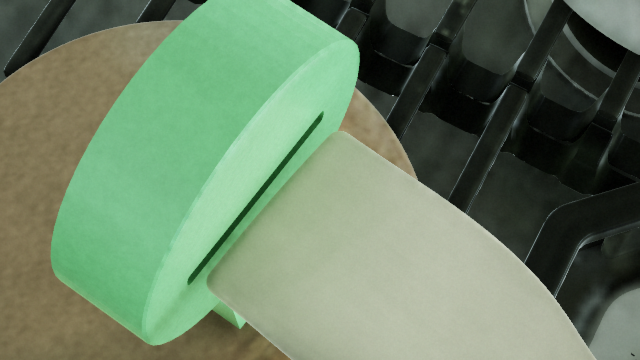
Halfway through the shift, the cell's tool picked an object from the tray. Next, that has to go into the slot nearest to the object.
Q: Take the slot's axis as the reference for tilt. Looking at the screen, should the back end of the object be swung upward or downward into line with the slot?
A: upward
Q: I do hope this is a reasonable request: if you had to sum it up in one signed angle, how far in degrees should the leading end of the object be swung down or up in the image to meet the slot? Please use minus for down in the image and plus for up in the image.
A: -3°
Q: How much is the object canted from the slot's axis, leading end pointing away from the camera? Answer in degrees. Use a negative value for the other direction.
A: 2
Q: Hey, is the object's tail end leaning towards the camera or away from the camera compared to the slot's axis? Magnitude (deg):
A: Towards, 2 deg
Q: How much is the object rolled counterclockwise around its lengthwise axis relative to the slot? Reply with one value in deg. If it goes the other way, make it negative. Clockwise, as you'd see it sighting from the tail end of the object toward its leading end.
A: 3
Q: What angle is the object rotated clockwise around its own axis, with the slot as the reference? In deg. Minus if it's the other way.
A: -3
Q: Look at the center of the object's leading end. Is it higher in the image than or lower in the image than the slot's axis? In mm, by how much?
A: Higher, 0.3 mm
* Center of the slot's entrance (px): [257, 196]
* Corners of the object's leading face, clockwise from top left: [329, 129], [329, 133], [204, 277], [204, 274]
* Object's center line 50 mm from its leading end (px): [412, 310]
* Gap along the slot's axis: 3.5 mm
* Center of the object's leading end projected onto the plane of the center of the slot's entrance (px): [258, 195]
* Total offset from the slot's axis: 0.3 mm
